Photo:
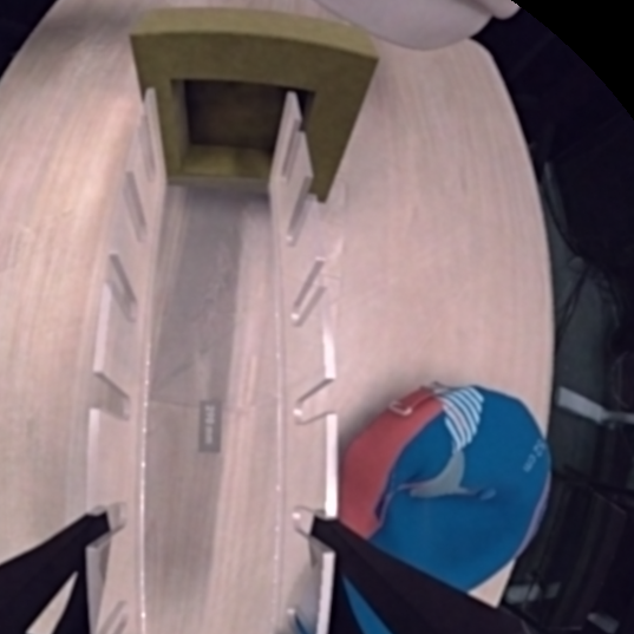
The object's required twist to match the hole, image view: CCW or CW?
CCW

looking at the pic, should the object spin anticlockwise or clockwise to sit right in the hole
anticlockwise

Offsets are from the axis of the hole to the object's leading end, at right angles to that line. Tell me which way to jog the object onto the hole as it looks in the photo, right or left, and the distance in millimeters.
Right, 10 millimeters

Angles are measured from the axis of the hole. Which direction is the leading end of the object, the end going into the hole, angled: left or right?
left
